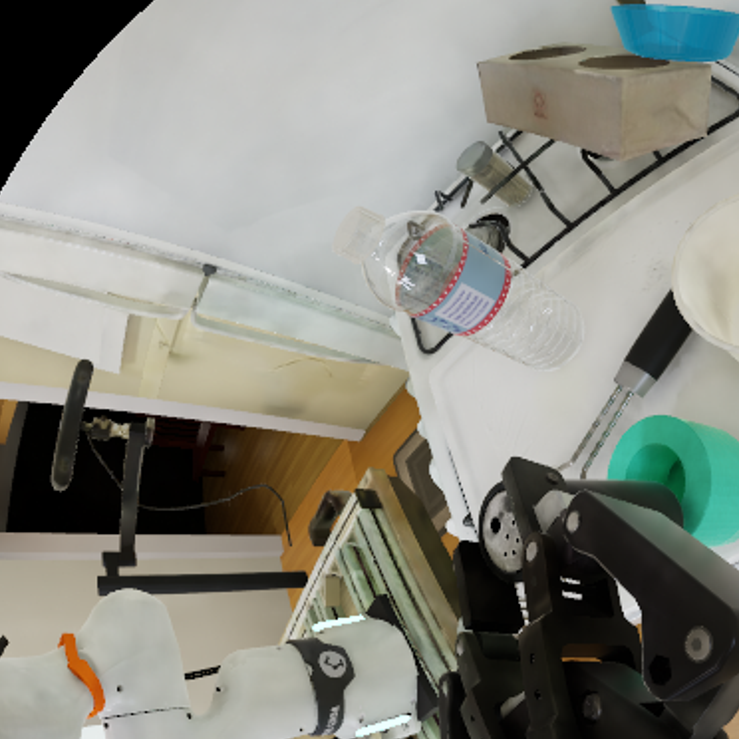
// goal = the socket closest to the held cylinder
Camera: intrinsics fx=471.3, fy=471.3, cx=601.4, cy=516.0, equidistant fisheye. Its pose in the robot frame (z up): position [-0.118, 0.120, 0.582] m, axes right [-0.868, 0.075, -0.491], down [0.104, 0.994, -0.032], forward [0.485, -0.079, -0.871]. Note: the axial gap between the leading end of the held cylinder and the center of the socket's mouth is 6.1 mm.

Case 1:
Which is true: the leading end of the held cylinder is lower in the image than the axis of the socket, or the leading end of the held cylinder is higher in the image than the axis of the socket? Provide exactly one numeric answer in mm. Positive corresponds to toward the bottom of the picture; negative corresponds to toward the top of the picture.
19
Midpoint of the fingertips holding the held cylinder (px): (502, 510)

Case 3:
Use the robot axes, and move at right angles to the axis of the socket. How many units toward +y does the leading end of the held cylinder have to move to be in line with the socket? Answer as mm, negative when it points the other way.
-20

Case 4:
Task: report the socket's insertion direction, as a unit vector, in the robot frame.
[-0.30, 0.00, -0.95]

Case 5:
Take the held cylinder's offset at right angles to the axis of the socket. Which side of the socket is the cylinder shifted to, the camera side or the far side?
The camera side, 4 mm.

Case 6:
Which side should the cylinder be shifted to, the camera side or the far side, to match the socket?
The far side, 4 mm.
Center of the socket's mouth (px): (653, 483)
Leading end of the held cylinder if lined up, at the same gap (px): (645, 482)

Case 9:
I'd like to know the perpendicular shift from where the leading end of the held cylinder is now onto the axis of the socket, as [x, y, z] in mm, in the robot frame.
[1.1, -19.8, -0.3]
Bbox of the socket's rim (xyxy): [624, 443, 685, 523]

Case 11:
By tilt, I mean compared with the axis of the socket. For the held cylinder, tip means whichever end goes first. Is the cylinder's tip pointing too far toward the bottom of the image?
No
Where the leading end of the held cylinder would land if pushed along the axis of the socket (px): (658, 520)

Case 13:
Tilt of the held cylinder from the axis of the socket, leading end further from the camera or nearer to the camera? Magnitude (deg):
Further, 8 degrees

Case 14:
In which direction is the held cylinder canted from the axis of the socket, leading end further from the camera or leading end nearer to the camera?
Further
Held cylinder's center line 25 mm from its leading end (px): (620, 523)

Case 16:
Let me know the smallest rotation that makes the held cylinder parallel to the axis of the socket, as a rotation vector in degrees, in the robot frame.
[3, 7, -1]
